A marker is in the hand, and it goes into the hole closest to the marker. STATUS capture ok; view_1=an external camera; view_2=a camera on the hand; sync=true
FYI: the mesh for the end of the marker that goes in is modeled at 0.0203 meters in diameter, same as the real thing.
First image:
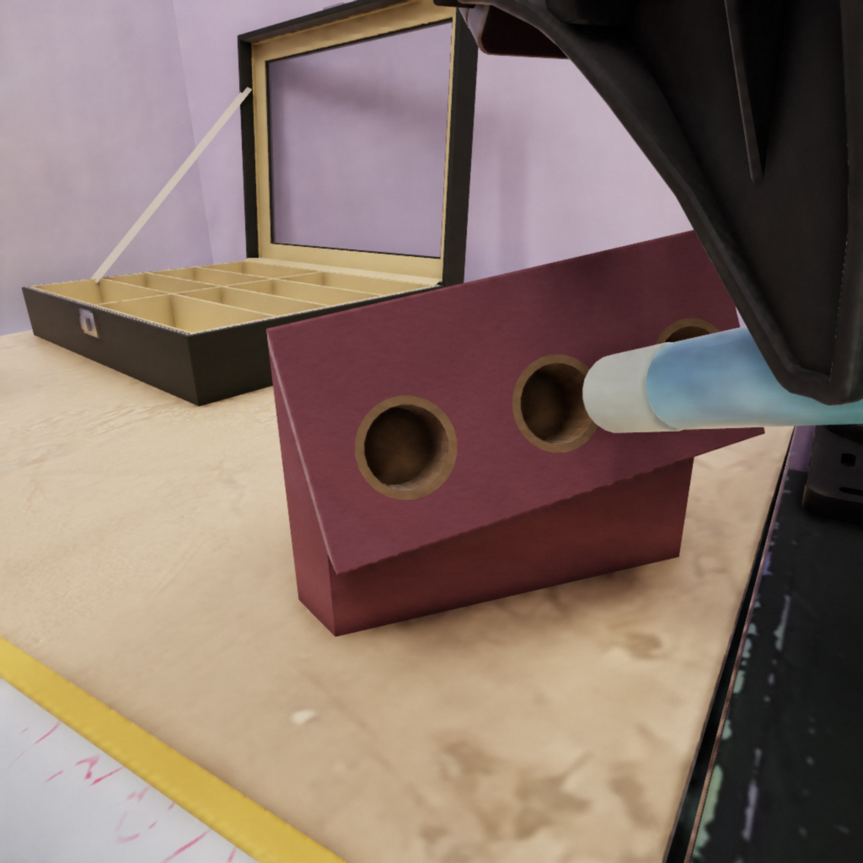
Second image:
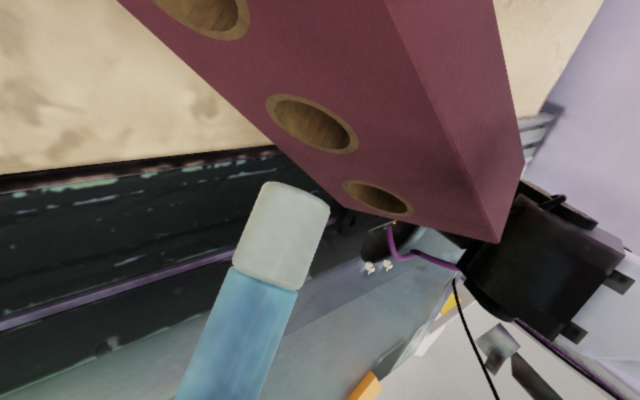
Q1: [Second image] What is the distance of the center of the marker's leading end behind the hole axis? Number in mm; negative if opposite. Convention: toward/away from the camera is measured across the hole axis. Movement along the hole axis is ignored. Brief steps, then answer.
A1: The second image: leading end at (298, 193), hole at (311, 126)
The first image: leading end at (612, 394), hole at (558, 403)
Let g be the gap along the axis, d the offset away from the second image's camera, and s the offset to the right in the second image
s ≈ 5.0 mm
In the second image it looks 18.3 mm out along the axis: 0.92 g + 0.4 d - 0.01 s = 18.3
In the first image it looks -1.0 mm across the axis (down is positive): 0.58 d - 0.81 s = -1.0
Solving: g = 17.7 mm, d = 5.3 mm
Final answer: 5.3
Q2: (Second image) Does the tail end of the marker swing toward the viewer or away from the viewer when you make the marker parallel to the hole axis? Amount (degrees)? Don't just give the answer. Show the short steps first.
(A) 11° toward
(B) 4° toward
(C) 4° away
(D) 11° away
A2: If it were straight, the marker would be seen about 77° from end-on
It's seen about 81° from end-on
Its tail end leans 81 - 77 = 4° away from the viewer, so its leading end points toward the viewer
Final answer: B
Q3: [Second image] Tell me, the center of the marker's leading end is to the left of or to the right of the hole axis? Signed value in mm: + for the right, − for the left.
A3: 5.0
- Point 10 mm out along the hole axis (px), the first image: (574, 402)
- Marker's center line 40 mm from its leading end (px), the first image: (732, 379)
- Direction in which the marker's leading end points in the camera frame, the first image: [-0.33, 0.02, 0.94]
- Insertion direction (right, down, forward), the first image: [-0.24, 0.00, 0.97]
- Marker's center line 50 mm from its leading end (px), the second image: (228, 368)
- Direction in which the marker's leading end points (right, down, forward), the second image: [0.36, -0.92, 0.16]
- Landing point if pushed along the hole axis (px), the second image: (324, 141)
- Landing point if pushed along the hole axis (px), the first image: (581, 397)
